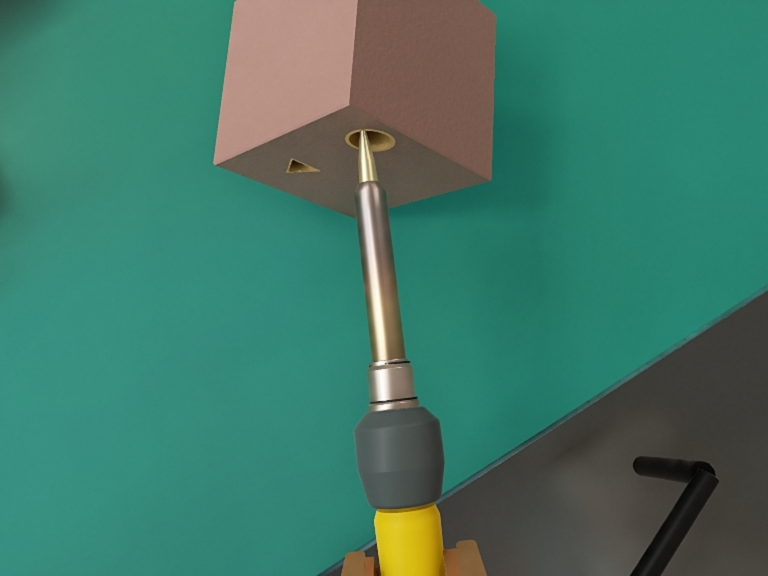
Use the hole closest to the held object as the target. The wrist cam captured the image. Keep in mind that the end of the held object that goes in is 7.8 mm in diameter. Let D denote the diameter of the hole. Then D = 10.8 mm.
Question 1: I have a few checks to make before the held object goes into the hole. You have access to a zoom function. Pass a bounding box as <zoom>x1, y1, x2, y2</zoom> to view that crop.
<zoom>300, 70, 440, 210</zoom>
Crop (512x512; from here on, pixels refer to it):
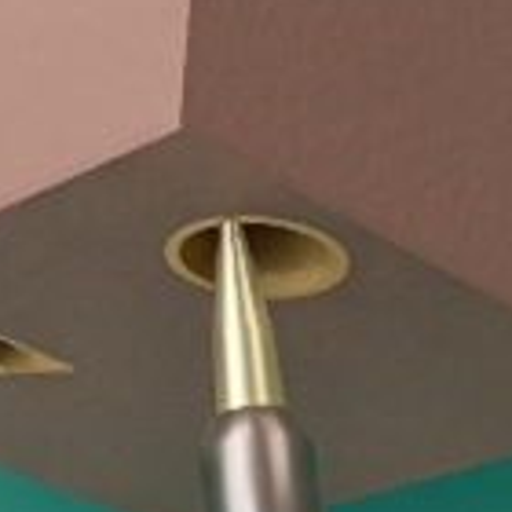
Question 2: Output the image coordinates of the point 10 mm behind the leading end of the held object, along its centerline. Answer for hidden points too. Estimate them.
x=245, y=361
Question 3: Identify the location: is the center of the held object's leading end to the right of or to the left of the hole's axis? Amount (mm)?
Left, 2.1 mm
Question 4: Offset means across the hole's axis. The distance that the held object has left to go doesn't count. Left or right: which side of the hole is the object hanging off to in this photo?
left
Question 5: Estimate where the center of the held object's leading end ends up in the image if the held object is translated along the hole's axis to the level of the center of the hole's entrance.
x=230, y=208
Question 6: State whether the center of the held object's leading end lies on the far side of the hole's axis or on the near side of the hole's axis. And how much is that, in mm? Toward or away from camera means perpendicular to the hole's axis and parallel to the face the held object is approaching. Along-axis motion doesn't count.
Near side, 7.2 mm
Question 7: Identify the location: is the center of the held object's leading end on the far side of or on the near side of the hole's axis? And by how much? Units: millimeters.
Near side, 7.2 mm
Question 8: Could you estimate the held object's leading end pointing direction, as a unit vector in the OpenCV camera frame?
[-0.11, -0.98, 0.15]
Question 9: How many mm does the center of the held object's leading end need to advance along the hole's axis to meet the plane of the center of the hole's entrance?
0.7 mm
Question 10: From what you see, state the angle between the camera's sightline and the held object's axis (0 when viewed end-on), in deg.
68 degrees
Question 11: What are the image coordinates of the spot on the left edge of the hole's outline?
x=178, y=252
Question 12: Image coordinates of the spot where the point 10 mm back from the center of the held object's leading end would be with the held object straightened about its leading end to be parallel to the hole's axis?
x=218, y=358
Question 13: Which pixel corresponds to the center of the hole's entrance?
x=256, y=258
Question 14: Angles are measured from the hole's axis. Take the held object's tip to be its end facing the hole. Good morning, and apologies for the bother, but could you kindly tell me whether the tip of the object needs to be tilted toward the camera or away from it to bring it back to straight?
Away
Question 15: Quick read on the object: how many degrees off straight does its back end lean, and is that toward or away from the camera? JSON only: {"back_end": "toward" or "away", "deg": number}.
{"back_end": "away", "deg": 3}
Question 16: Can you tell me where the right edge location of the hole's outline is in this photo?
x=335, y=265
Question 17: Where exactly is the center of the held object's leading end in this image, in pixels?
x=229, y=217
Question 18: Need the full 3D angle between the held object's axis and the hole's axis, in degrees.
11 degrees
